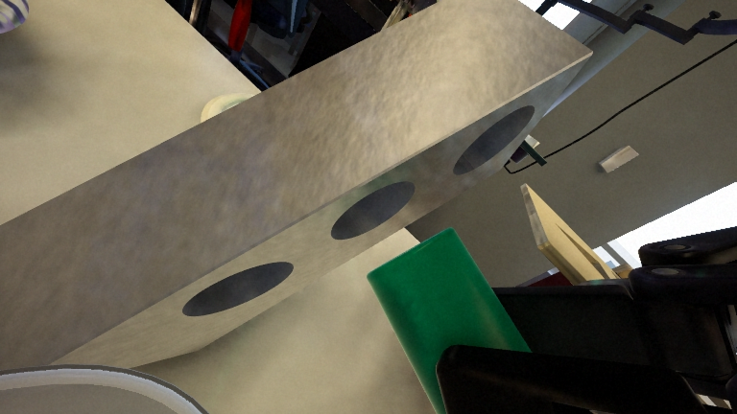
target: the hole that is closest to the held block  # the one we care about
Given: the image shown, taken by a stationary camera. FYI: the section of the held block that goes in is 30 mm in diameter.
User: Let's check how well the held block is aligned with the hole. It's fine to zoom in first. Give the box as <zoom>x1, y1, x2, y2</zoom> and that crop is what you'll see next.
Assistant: <zoom>230, 100, 480, 350</zoom>
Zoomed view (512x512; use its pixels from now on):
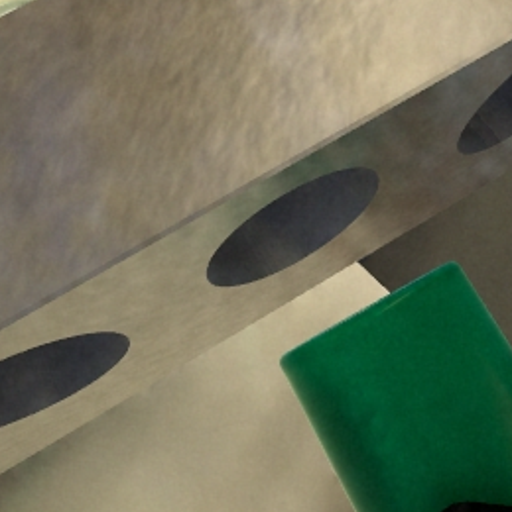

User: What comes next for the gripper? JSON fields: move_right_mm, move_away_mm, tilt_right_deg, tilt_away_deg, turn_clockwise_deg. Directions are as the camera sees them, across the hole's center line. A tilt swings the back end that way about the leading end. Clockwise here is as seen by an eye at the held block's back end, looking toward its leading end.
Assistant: {"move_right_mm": -2.6, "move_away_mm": 1.6, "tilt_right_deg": 3, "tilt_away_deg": -8, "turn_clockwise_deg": 0}
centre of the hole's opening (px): (295, 232)
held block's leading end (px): (364, 308)
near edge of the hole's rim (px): (273, 200)
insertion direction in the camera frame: [-0.50, -0.79, 0.36]
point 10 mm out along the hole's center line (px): (328, 283)
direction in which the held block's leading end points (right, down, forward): [-0.48, -0.85, 0.22]
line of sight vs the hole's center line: 71.1°
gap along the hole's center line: 16 mm
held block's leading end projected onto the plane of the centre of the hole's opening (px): (307, 220)
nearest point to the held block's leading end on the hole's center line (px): (350, 318)
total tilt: 8.7°
